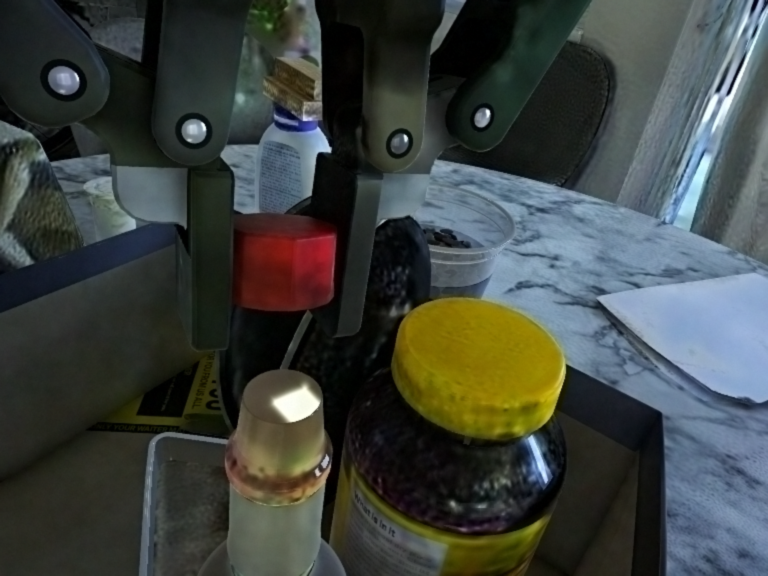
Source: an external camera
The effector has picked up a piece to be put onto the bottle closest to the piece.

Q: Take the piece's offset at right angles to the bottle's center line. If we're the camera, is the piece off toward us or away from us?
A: away from us

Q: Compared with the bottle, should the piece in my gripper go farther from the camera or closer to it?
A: It should go closer to the camera.

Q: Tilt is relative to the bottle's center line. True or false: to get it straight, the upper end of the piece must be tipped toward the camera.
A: True

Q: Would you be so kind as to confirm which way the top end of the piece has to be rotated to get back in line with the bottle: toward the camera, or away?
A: Toward

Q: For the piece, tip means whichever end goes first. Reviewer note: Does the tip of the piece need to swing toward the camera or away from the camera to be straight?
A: The tip needs to swing 15° away from the camera.

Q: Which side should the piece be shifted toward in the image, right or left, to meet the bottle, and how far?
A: Right, 2 mm

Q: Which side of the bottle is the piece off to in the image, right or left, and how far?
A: Left, 2 mm
